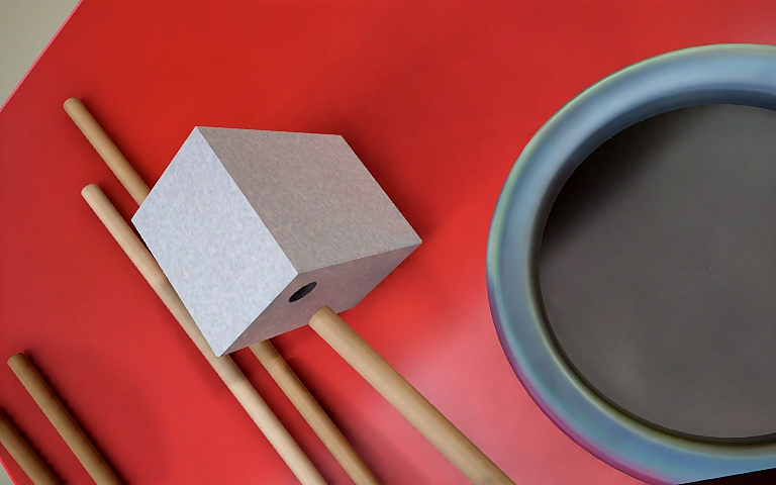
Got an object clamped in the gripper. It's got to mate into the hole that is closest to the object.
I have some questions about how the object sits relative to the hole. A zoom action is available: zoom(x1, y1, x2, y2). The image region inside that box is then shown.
zoom(250, 250, 410, 410)
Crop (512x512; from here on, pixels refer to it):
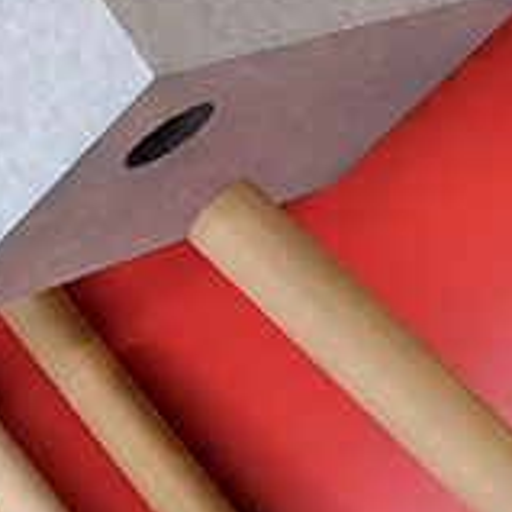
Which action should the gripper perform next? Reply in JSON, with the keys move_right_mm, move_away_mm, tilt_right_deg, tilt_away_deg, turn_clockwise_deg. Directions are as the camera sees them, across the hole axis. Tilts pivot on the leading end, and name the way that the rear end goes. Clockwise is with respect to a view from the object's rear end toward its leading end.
{"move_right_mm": 0.1, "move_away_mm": -4.6, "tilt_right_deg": -11, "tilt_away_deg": 2, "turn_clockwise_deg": 0}
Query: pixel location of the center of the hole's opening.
[169, 136]
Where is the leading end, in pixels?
[216, 206]
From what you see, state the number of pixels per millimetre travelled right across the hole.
13.1
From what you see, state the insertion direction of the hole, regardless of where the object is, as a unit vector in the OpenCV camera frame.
[-0.58, -0.78, 0.24]
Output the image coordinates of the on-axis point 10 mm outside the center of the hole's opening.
[241, 241]
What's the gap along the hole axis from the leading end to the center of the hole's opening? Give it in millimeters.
6 mm
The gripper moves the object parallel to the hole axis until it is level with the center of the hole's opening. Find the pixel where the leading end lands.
[177, 149]
